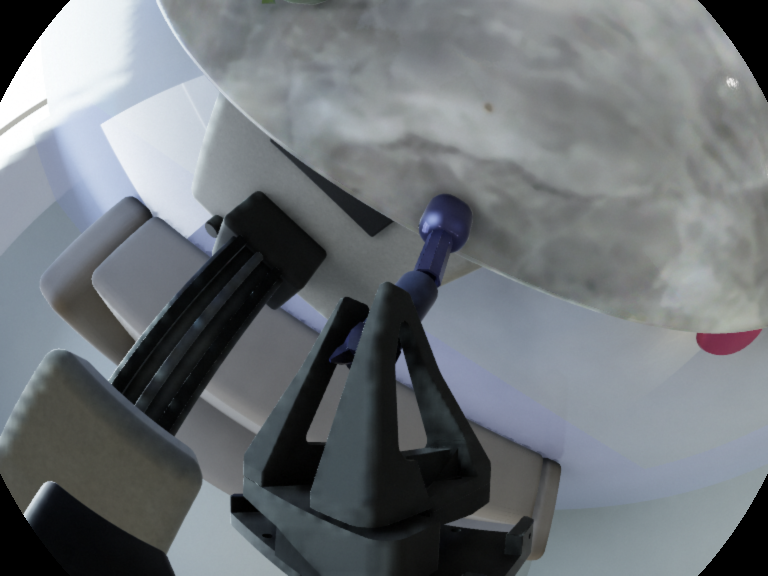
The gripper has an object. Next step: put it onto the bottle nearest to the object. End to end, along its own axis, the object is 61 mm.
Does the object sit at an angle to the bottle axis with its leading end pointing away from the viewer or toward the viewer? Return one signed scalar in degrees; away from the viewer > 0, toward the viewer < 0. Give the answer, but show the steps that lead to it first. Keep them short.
If it were straight, the object would be seen about 48° from end-on
It's seen about 38° from end-on
Its back end leans 48 - 38 = 10° toward the viewer, so its leading end points away from the viewer
Answer: 10
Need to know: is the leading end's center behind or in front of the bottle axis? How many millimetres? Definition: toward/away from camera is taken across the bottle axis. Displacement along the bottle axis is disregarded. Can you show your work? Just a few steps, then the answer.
Leading end at (418, 289), bottle at (425, 280)
Gap along the axis ≈ 9.8 mm
Pushed straight on, it lands at (423, 275)
Its miss has a component of 3.2 px toward the viewer
Scale that way ≈ 1.37 px/mm
Offset = 3.2 / 1.37 = 2.3 mm
Answer: In front, 2.3 mm
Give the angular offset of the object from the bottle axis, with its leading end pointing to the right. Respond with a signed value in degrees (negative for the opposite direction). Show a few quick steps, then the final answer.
Leading end at (418, 289)
10 mm back along its center line: (410, 299)
If it were straight, that would be at (412, 303)
The difference has a component of 3.5 px to the left
At about 2.15 px/mm, that's 3.5 / 2.15 = 1.6 mm
Its back end leans asin(1.6 / 10) = 9° that way, so its leading end points to the right
Answer: 9
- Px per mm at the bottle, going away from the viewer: 1.4
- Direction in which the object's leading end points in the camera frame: [0.47, -0.49, 0.74]
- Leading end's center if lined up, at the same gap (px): (420, 293)
